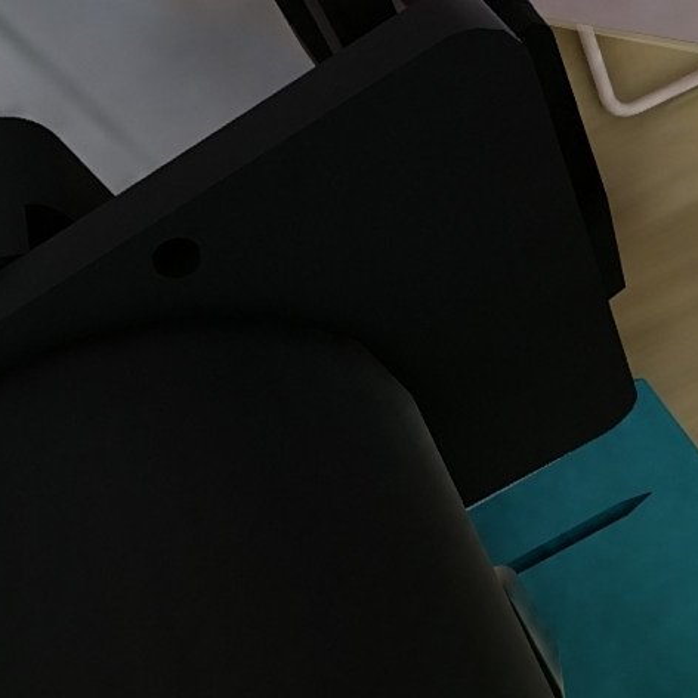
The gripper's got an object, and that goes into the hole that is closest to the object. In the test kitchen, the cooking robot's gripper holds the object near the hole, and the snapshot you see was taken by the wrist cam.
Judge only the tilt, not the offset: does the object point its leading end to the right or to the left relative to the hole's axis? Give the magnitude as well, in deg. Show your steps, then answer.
Leading end at [454, 518]
50 mm back along its center line: [381, 433]
If it were straight, that would be at [390, 451]
The difference has a component of 9.0 px to the left
At about 3.4 px/mm, that's 9.0 / 3.4 = 2.6 mm
Its tail end leans asin(2.6 / 50) = 3° that way, so its leading end points to the right
Final answer: 3° right
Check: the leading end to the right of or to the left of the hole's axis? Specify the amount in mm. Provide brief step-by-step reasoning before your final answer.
Leading end at [454, 518], hole at [524, 562]
Gap along the axis ≈ 1.4 mm
Pushed straight in, it lands at [456, 520]
Its miss has a component of 63.2 px to the left
Scale that way ≈ 3.17 px/mm
Offset = 63.2 / 3.17 = 19.9 mm
Final answer: 19.9 mm left
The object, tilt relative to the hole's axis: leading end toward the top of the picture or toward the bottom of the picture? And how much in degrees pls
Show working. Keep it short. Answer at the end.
Leading end at [454, 518]
50 mm back along its center line: [381, 433]
If it were straight, that would be at [390, 451]
The difference has a component of 20.9 px toward the top of the picture
At about 3.19 px/mm, that's 20.9 / 3.19 = 6.6 mm
Its tail end leans asin(6.6 / 50) = 8° that way, so its leading end points toward the bottom of the picture
Final answer: 8° down
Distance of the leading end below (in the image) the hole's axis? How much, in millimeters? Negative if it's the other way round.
-17.4
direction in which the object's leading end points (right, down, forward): [0.50, 0.60, 0.63]
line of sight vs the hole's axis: 25°
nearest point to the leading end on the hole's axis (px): [522, 560]
